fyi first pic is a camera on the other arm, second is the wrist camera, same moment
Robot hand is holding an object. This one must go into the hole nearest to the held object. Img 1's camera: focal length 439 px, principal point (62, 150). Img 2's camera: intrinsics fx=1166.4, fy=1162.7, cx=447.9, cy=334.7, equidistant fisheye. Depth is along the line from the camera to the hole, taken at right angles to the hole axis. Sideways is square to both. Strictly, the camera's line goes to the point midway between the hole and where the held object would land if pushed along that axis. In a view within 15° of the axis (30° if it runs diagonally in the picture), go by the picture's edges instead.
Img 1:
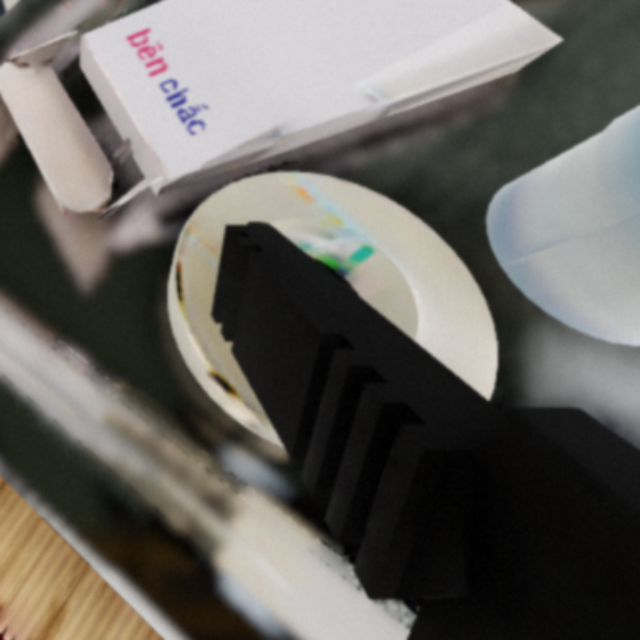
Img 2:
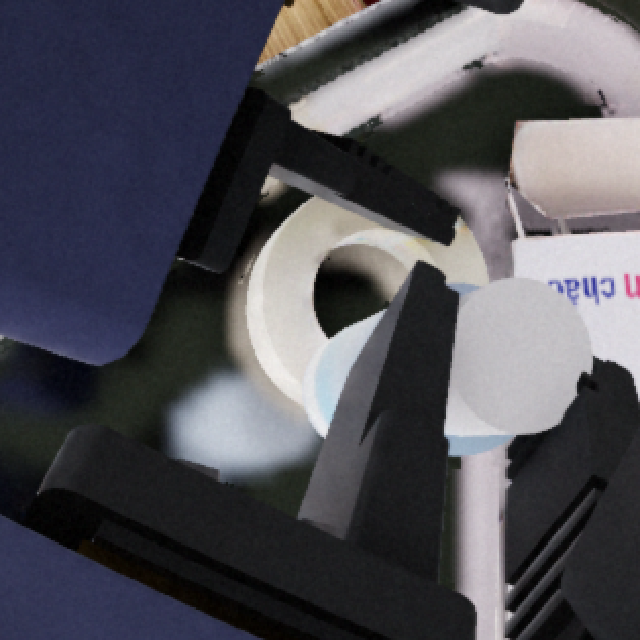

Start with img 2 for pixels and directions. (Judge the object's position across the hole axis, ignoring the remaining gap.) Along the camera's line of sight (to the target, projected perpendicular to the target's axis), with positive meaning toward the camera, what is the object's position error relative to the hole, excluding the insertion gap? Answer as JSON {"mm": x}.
{"mm": 16.7}
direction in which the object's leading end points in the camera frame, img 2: [-0.27, 0.09, 0.96]
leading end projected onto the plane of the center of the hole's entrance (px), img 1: (475, 298)
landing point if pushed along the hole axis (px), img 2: (331, 398)
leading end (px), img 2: (360, 391)
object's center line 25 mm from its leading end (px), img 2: (391, 384)
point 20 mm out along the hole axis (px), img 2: (409, 279)

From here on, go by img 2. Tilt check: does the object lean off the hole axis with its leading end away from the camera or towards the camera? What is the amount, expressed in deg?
4° away
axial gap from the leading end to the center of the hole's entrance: 20.9 mm
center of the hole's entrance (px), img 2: (378, 294)
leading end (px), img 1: (586, 251)
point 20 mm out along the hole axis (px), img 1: (377, 247)
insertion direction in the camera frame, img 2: [-0.34, 0.11, 0.93]
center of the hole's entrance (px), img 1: (322, 290)

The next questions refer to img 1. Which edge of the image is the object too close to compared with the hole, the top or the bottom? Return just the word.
bottom
